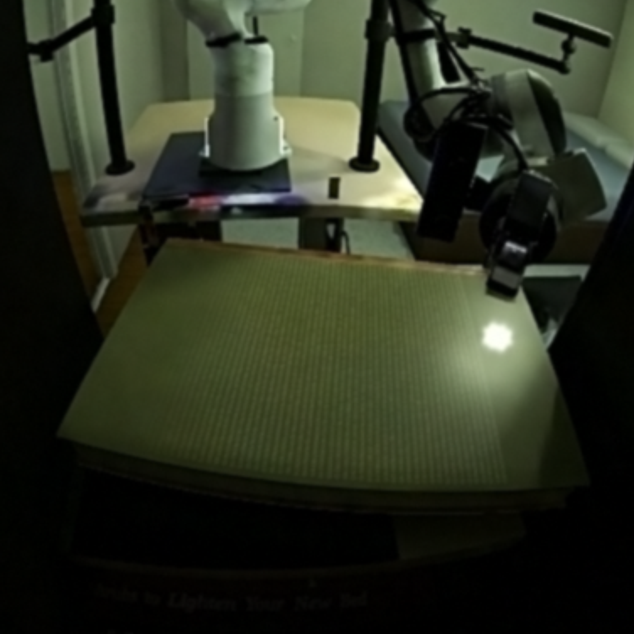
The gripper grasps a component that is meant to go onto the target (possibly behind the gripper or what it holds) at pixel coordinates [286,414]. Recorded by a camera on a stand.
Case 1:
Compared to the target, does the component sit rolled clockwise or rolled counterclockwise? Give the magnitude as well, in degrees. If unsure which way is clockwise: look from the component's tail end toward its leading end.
9° clockwise
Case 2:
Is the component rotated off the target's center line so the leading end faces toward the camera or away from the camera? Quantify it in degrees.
0°
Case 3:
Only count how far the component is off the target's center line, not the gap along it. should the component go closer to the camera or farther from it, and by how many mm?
closer to the camera, 19.1 mm
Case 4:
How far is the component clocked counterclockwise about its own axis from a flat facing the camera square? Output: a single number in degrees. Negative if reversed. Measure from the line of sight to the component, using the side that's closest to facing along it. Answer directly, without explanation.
2
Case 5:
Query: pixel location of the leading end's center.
(332, 373)
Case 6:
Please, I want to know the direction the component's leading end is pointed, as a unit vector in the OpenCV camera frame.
[-0.08, 0.78, 0.62]
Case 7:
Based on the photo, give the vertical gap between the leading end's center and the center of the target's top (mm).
16.1
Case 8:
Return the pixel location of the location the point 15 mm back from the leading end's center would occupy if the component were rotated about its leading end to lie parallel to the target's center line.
(333, 355)
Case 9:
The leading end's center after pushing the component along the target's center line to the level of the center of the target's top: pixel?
(330, 390)
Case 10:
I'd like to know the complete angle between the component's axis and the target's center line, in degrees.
1
